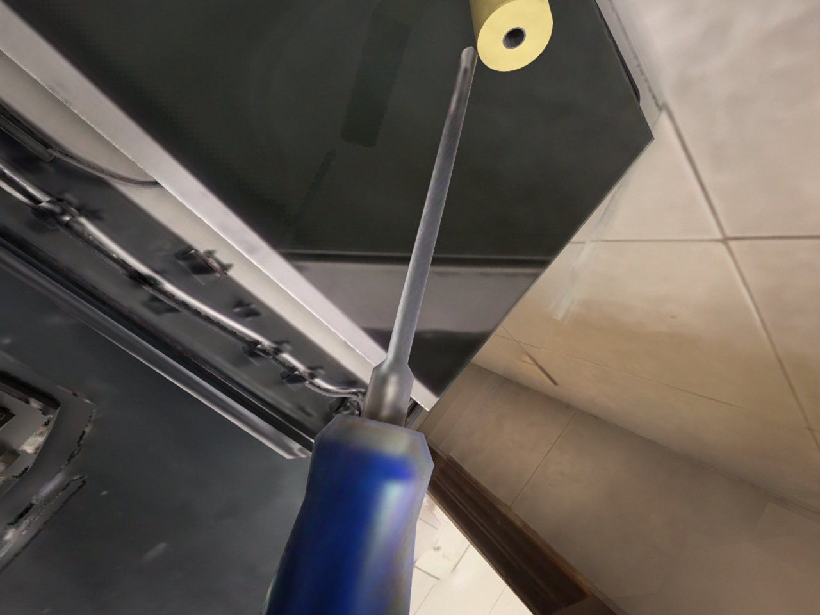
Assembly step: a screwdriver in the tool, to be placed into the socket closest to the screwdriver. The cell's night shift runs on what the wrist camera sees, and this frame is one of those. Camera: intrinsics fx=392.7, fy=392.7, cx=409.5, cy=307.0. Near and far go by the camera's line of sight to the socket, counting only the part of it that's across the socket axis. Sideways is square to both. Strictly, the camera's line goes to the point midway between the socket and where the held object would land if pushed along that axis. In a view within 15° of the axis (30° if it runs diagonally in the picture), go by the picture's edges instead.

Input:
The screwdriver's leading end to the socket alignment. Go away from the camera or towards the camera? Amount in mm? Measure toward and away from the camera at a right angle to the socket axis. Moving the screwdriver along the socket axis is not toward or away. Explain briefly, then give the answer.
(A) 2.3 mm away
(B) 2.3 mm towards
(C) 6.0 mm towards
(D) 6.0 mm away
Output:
Leading end at (471, 46), socket at (514, 38)
Gap along the axis ≈ 5.2 mm
Pushed straight in, it lands at (469, 30)
Its miss has a component of 23.5 px towards the camera
Scale that way ≈ 3.91 px/mm
Offset = 23.5 / 3.91 = 6.0 mm
Answer: D
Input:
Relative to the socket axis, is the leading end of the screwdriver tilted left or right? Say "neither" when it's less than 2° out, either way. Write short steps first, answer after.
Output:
Leading end at (471, 46)
50 mm back along its center line: (431, 230)
If it were straight, that would be at (500, 237)
The difference has a component of 63.4 px left
At about 5.37 px/mm, that's 63.4 / 5.37 = 11.8 mm
Its rear end leans asin(11.8 / 50) = 14° that way, so its leading end points right
Answer: right
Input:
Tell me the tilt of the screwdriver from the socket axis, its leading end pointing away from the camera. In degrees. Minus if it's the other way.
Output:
6
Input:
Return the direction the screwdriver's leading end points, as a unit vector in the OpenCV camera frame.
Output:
[0.20, -0.92, 0.34]
